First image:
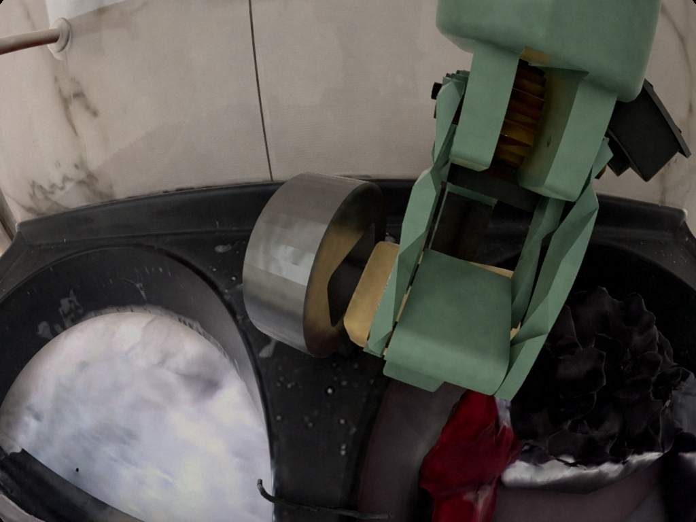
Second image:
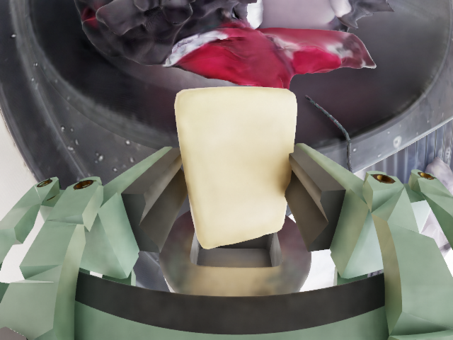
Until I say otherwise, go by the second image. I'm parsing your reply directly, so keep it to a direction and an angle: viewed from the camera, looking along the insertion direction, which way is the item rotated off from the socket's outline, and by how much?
counterclockwise 17°
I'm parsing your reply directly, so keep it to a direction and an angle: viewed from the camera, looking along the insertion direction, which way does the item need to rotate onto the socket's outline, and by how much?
clockwise 17°
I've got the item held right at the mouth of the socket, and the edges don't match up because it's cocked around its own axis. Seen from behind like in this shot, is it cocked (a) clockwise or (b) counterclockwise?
b
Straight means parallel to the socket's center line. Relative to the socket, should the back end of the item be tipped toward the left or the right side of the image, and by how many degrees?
Toward the right side, 3 degrees
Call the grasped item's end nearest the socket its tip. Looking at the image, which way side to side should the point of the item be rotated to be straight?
Left
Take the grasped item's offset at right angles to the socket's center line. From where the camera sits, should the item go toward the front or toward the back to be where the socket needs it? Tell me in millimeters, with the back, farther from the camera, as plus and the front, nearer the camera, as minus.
-9.9 mm
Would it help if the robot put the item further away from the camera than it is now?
No
